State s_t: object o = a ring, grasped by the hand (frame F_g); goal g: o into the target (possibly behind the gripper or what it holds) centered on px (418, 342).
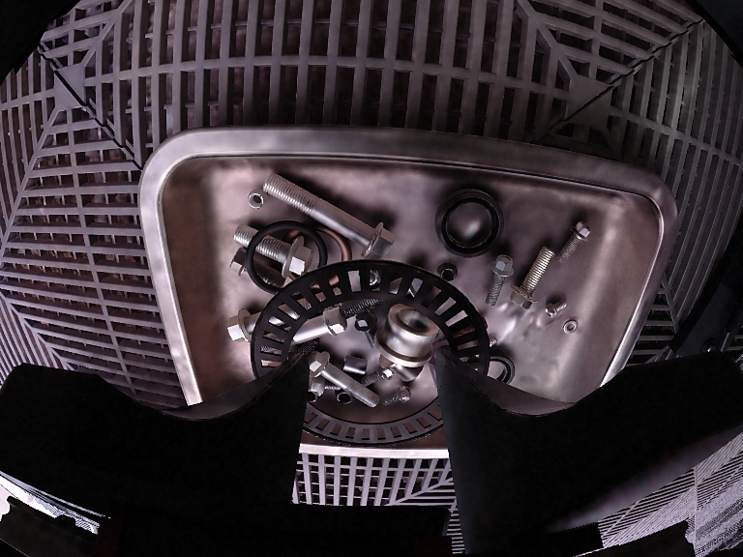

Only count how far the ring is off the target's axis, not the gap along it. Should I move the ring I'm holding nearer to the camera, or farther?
I should move it farther.
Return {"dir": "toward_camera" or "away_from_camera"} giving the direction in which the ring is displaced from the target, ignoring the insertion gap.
{"dir": "toward_camera"}
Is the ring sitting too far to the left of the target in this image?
Yes
